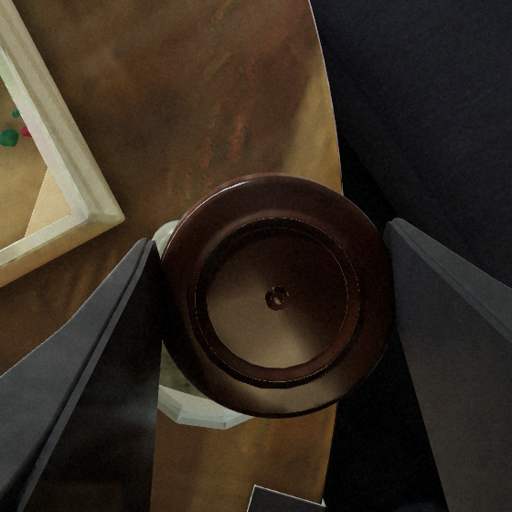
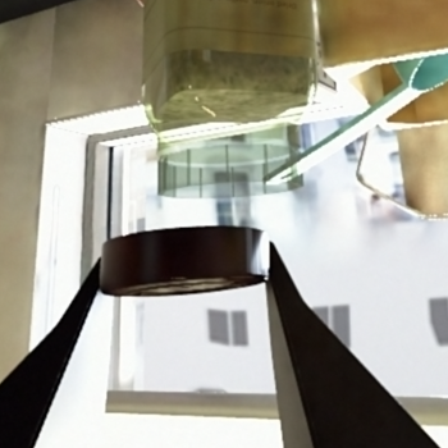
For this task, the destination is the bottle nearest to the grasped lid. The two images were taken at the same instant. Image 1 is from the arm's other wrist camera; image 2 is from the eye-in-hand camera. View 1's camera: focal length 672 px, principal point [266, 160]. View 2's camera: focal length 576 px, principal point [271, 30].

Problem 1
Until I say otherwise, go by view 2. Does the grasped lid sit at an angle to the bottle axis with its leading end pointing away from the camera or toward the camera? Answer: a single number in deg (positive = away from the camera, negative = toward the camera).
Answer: 7
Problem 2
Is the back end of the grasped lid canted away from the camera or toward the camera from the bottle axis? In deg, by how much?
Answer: Toward, 7 deg
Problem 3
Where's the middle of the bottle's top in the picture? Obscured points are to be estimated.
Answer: [230, 190]
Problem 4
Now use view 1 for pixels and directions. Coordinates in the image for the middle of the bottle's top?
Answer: [214, 335]
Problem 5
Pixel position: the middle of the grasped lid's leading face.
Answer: [273, 285]
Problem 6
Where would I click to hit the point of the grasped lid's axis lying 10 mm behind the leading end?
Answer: [276, 296]
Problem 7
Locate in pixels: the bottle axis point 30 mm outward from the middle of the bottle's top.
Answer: [210, 364]
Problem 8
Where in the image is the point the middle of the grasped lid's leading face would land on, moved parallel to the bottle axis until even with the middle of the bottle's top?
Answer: [269, 280]
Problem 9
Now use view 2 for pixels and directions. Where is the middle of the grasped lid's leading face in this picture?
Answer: [186, 240]
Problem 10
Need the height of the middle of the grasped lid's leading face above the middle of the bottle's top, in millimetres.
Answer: 12 mm
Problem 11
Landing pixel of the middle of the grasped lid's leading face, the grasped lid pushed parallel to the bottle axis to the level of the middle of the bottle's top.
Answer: [186, 197]
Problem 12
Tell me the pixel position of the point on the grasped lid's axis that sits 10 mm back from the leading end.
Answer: [187, 280]
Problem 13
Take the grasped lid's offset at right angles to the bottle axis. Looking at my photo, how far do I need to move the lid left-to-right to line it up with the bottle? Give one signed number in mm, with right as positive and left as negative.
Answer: +12 mm
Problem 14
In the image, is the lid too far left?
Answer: Yes
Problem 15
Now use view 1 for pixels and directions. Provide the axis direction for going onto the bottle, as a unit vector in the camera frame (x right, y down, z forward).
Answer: [-0.06, 0.10, 0.99]
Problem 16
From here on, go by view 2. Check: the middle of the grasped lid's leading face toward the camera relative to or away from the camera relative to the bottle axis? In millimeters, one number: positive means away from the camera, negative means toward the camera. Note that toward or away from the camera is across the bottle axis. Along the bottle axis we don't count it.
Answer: 11
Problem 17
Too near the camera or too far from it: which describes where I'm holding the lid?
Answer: Too far from it.
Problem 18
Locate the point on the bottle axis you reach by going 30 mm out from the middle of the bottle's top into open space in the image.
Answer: [235, 315]
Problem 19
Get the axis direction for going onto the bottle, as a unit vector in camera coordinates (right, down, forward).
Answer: [-0.06, -0.93, 0.36]
